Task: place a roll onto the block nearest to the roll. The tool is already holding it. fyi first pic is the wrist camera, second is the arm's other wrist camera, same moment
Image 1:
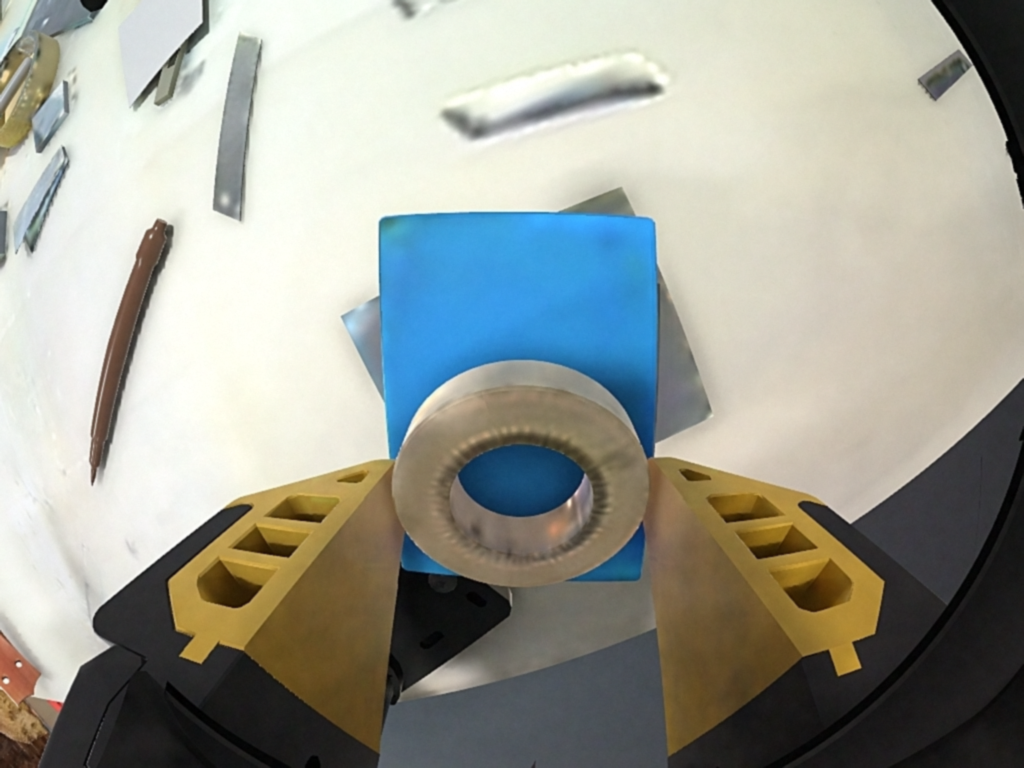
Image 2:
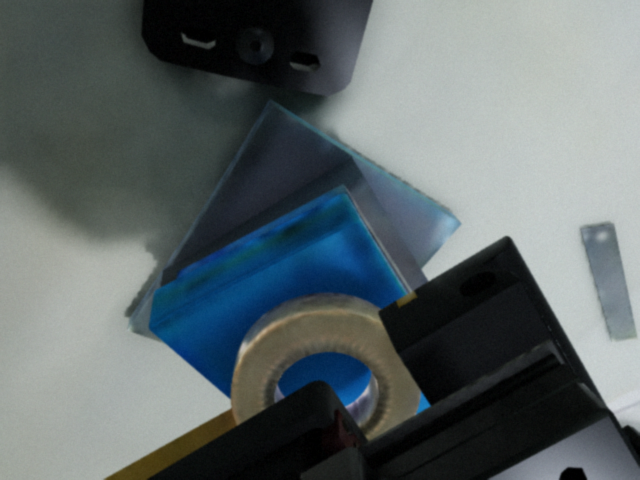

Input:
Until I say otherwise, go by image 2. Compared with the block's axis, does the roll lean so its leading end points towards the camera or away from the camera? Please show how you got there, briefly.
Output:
If it were straight, the roll would be seen about 47° from end-on
It's seen about 34° from end-on
Its tail end leans 47 - 34 = 13° towards the camera, so its leading end points away from the camera
Final answer: Away

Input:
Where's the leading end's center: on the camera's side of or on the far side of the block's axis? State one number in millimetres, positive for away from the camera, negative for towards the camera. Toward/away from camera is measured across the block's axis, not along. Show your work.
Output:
Image 2: leading end at (323, 372), block at (330, 369)
Image 1: leading end at (521, 468), block at (523, 420)
Let g be the gap along the axis, d the offset away from image 2's camera, and s the offset to the right in image 2
s ≈ -2.3 mm
In image 2 it looks 0.1 mm out along the axis: 0.73 g + 0.68 d + 0.01 s = 0.1
In image 1 it looks 11.0 mm out along the axis: 0.27 g - 0.88 d - 0.38 s = 11.0
Solving: g = 8.5 mm, d = -8.9 mm
Final answer: -8.9

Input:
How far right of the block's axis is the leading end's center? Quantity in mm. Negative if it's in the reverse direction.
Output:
-2.3
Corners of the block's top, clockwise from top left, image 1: (377, 216), (663, 215), (641, 581), (403, 584)
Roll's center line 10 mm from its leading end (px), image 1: (521, 496)
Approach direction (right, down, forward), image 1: [0.00, -0.19, 0.98]
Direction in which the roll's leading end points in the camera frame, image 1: [0.01, -0.43, 0.91]
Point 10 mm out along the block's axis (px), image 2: (337, 393)
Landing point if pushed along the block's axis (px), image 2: (318, 352)
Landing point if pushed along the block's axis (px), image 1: (520, 456)
